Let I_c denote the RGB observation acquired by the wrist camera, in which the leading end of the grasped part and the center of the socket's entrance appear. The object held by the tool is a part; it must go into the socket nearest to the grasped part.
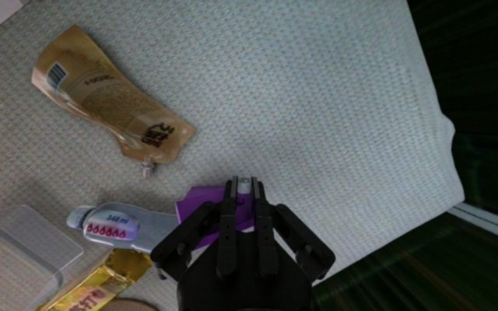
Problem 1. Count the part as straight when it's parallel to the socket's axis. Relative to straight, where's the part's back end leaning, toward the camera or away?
It's leaning away from the camera.
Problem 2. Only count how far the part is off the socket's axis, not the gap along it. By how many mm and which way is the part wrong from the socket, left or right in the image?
5 mm right
